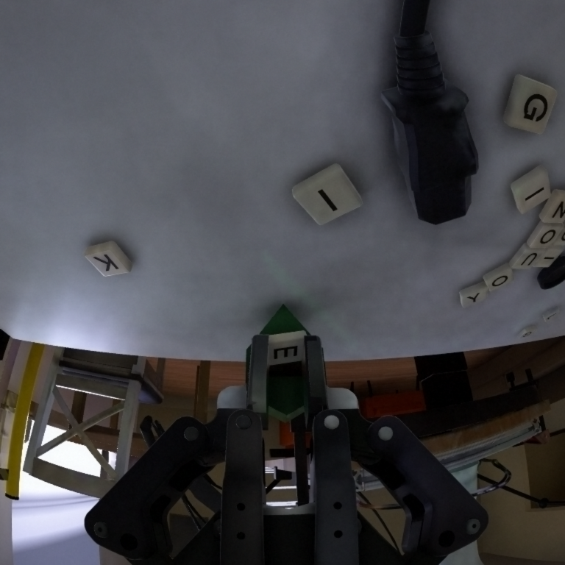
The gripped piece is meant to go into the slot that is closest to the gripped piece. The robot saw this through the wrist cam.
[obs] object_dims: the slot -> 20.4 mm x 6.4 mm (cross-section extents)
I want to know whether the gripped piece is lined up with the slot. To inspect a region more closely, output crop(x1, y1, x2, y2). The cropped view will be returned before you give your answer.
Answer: crop(240, 300, 340, 400)
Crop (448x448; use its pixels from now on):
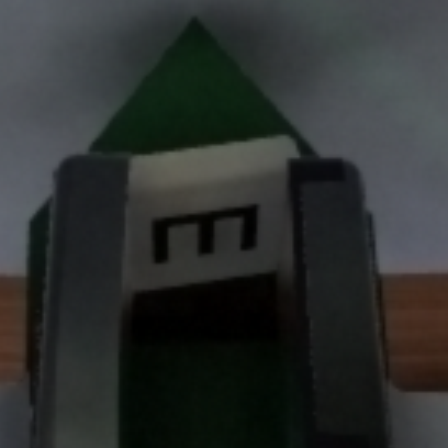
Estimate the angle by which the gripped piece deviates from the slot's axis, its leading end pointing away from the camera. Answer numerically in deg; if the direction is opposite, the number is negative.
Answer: -14
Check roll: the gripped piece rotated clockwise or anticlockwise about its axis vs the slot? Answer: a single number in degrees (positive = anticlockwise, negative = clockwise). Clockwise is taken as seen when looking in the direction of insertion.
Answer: 9
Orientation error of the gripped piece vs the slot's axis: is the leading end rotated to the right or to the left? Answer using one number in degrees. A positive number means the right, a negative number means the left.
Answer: 1
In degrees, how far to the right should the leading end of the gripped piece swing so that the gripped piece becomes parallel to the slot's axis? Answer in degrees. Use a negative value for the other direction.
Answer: -1
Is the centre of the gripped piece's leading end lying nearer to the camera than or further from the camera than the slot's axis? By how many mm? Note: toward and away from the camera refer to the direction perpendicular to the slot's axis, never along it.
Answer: 4.4 mm further
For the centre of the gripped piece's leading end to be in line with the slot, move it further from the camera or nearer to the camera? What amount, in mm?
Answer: 4.4 mm nearer
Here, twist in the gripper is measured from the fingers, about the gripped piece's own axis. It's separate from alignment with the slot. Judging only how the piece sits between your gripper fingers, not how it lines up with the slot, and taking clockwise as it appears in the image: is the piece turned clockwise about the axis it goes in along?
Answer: No
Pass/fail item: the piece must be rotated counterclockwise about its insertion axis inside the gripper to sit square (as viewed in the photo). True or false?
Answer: False
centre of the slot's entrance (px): [204, 312]
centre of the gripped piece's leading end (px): [206, 267]
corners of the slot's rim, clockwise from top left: [112, 287], [294, 283], [298, 337], [112, 341]
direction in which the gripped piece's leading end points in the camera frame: [-0.01, 0.76, 0.66]
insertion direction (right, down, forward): [-0.01, 0.57, 0.82]
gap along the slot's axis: 2.8 mm
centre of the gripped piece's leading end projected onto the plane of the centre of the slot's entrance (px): [205, 275]
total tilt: 14 deg
